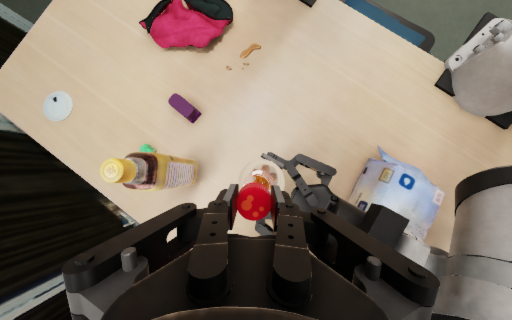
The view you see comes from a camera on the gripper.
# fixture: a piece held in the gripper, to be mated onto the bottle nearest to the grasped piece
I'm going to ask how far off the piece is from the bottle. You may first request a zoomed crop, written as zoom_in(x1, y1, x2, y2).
zoom_in(200, 140, 300, 240)
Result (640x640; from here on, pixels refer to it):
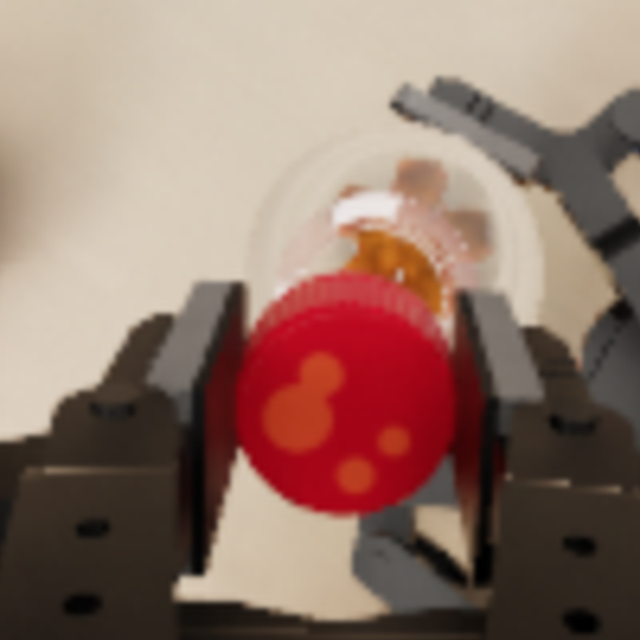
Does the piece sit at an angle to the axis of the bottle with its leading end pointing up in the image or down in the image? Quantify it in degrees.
12 deg up
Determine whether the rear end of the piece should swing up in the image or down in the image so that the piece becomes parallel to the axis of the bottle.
Up
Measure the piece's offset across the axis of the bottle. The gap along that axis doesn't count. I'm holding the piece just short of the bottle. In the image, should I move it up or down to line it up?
up
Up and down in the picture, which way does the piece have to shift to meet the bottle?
Up
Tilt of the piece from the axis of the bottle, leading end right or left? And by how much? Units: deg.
3 deg left
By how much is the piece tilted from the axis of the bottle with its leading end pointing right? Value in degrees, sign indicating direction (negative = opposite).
-3
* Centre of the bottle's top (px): (371, 303)
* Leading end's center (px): (347, 371)
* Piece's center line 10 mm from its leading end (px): (346, 398)
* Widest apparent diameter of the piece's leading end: 209 px
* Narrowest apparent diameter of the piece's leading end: 199 px
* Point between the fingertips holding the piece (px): (348, 372)
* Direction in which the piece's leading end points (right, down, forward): [-0.01, -0.14, 0.99]
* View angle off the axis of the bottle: 5 deg
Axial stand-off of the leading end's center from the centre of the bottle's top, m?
Hard to tell from nearly end-on: roughly 0.000 to 0.016 m. A look from the side would settle it.
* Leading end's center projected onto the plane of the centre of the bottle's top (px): (350, 363)
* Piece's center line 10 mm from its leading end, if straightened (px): (342, 382)
